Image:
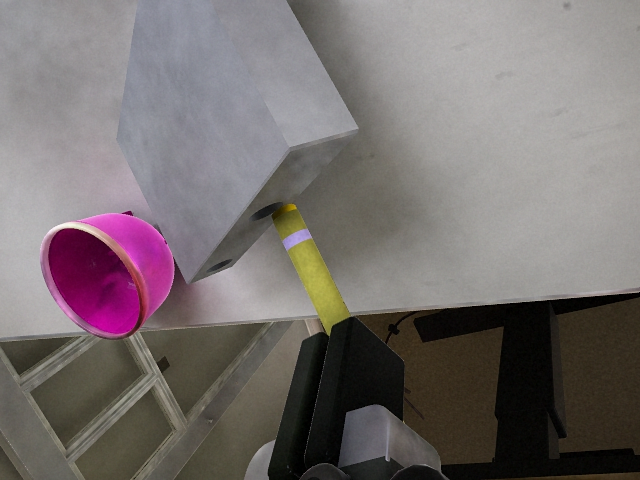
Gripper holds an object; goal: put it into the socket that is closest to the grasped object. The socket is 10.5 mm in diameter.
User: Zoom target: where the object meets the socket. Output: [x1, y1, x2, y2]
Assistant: [220, 180, 350, 310]
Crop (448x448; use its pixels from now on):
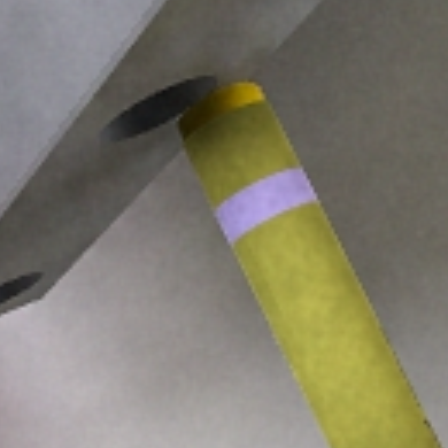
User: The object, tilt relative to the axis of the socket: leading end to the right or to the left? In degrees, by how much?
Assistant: 2 degrees right
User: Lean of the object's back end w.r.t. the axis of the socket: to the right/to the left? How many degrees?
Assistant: 2 degrees left
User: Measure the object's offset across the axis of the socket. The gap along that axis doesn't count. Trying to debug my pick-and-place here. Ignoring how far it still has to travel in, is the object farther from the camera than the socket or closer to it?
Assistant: Farther
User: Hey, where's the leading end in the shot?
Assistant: (215, 102)
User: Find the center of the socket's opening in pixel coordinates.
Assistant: (157, 109)
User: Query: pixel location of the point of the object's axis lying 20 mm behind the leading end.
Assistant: (324, 323)
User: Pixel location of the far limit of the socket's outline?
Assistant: (165, 122)
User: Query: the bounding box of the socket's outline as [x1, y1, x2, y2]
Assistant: [98, 75, 216, 142]
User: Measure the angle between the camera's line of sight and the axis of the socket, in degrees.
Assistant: 77
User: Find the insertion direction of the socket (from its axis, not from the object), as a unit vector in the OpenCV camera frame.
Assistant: [-0.47, -0.87, 0.12]
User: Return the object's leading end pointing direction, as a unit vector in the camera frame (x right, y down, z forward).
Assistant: [-0.44, -0.88, 0.15]
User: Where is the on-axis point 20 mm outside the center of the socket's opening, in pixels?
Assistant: (276, 337)
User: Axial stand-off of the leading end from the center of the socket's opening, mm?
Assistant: 0.5 mm
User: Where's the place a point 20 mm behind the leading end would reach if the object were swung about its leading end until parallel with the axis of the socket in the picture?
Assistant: (330, 320)
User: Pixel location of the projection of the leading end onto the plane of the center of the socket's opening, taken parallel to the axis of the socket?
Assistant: (212, 97)
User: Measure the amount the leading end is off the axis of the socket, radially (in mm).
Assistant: 6.5
